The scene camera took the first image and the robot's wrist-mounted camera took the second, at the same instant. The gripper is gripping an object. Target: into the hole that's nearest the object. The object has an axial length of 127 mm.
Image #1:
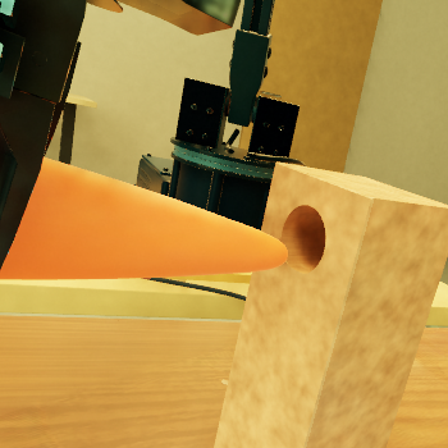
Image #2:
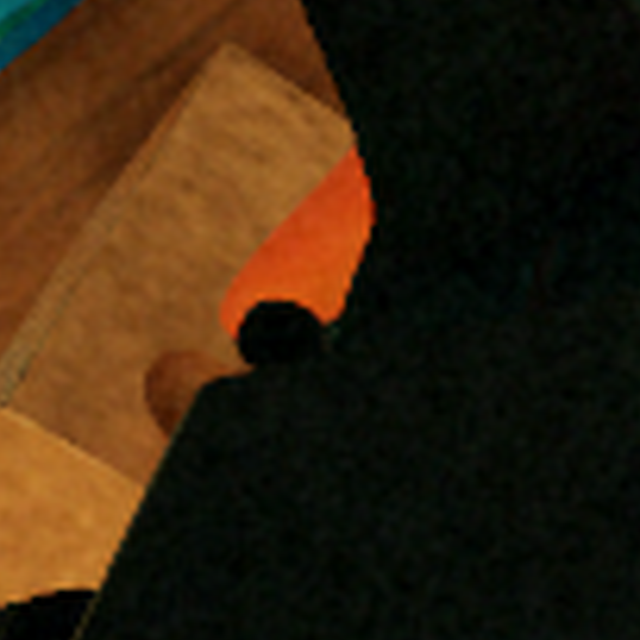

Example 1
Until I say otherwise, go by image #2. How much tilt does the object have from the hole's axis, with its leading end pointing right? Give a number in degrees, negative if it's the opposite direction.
-14
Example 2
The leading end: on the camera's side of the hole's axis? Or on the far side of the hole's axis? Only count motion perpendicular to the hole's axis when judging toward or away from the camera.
Far side
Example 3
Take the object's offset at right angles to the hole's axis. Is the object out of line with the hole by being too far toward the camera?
No
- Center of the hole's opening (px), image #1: (302, 239)
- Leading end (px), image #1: (286, 255)
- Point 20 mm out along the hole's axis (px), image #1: (241, 236)
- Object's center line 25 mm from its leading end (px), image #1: (192, 242)
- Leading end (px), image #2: (228, 328)
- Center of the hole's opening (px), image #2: (217, 411)
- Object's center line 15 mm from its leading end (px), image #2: (326, 258)
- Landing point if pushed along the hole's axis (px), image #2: (190, 375)
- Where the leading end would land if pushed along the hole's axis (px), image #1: (309, 256)
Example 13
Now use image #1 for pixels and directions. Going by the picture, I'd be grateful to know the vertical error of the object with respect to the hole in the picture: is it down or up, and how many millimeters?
Down, 4.4 mm
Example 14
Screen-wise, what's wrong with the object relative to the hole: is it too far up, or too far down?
It's too far down on the screen.
